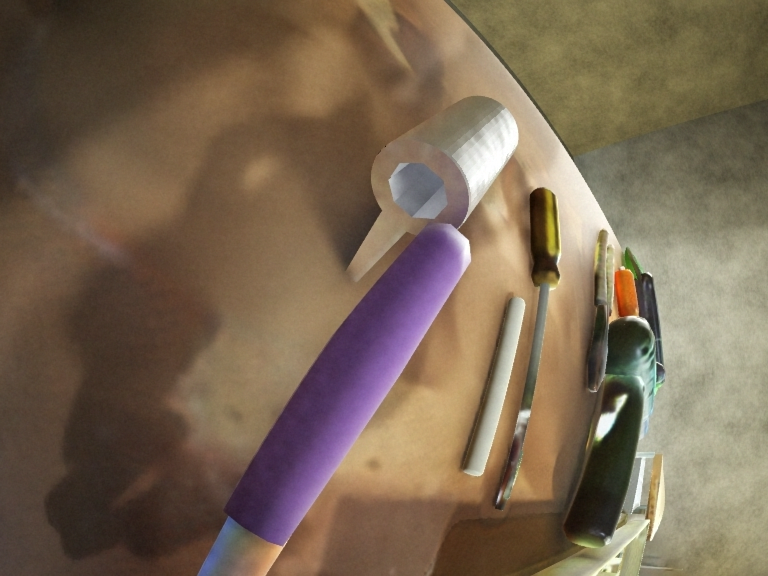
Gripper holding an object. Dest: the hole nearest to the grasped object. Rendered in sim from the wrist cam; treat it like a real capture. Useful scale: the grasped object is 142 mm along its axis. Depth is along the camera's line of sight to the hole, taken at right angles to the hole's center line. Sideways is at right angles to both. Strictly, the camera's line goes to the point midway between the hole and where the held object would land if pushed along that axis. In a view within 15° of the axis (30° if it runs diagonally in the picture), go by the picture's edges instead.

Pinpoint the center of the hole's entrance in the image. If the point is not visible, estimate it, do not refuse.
[417, 191]

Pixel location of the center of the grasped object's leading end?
[443, 247]

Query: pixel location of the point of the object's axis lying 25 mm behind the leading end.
[385, 327]

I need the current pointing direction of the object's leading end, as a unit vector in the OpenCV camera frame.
[0.50, -0.61, 0.61]

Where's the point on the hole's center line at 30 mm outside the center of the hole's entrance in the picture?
[336, 270]

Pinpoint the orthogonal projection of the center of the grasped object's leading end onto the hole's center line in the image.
[404, 203]

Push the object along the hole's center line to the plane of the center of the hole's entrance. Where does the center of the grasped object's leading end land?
[454, 233]

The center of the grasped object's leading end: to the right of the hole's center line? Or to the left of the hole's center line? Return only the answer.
right

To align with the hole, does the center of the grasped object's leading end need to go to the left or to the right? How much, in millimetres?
left, 12.3 mm

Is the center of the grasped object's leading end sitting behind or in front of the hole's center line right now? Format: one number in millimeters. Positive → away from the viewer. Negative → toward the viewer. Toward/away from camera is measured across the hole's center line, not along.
+2.1

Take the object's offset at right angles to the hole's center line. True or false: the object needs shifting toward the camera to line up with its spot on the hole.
True
